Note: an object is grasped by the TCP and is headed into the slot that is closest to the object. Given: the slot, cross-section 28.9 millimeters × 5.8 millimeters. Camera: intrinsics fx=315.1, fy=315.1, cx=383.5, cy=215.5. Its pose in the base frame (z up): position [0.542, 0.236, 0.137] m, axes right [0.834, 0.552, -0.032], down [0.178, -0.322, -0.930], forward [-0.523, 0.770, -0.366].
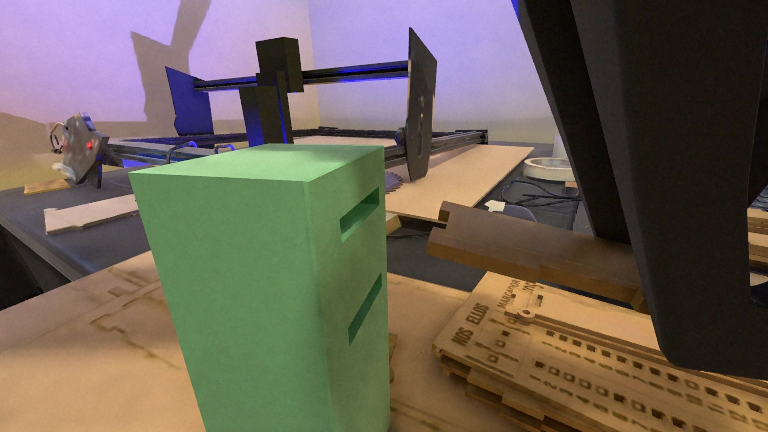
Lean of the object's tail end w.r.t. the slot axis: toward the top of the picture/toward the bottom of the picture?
Down
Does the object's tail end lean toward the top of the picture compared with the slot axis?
No
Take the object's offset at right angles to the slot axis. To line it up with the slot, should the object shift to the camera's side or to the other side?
the other side
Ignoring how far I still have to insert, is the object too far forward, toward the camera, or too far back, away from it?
It's too far forward.
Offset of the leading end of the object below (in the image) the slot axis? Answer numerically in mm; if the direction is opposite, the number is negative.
2
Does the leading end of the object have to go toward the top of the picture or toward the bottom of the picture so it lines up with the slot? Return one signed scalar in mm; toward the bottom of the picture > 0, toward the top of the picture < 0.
-2
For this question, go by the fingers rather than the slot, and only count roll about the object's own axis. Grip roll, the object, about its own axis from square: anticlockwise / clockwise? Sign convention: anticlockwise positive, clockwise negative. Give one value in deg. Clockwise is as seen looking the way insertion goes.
-1
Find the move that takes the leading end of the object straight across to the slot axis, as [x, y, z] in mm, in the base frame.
[-1.8, 5.6, -0.7]
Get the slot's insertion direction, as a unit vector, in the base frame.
[-0.95, -0.30, 0.00]
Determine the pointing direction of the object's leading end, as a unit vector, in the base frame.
[-0.94, -0.28, 0.18]
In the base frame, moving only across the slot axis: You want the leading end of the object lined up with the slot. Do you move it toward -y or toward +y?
+y
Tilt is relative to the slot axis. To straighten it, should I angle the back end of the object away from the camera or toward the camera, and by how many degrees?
Toward the camera, 3 degrees
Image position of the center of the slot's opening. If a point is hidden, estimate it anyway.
[362, 210]
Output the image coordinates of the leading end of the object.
[435, 222]
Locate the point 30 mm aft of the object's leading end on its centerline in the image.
[579, 259]
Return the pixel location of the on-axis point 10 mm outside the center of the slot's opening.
[400, 213]
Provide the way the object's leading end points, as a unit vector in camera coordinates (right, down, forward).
[-0.95, -0.24, 0.21]
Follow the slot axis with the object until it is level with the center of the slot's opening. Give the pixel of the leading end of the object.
[354, 216]
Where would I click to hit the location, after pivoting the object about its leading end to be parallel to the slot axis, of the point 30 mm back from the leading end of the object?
[586, 234]
